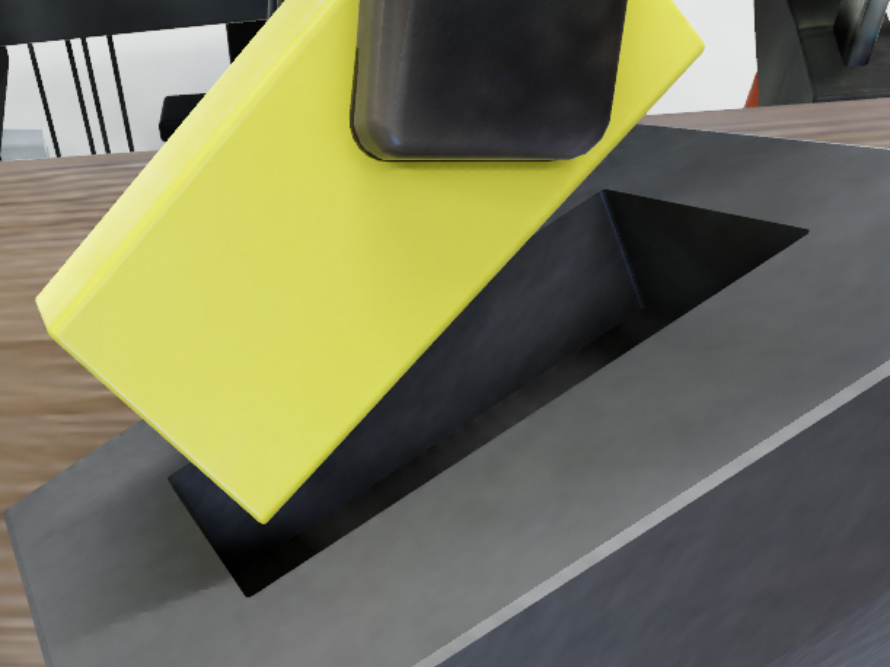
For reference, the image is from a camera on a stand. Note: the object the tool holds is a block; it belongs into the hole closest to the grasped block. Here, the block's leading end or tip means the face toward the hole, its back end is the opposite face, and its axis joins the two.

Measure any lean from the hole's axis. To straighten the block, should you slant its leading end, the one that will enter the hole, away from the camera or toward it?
away
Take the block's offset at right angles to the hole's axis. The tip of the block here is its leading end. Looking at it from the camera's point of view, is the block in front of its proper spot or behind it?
behind
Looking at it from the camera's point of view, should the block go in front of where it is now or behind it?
front
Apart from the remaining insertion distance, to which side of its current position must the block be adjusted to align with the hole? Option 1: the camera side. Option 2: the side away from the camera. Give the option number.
1
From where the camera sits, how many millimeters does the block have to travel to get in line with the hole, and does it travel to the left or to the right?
2 mm, to the left
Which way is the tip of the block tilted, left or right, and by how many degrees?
Right, 17 degrees
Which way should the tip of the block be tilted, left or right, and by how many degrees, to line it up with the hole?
Left, 17 degrees
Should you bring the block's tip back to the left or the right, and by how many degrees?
The left, 17°
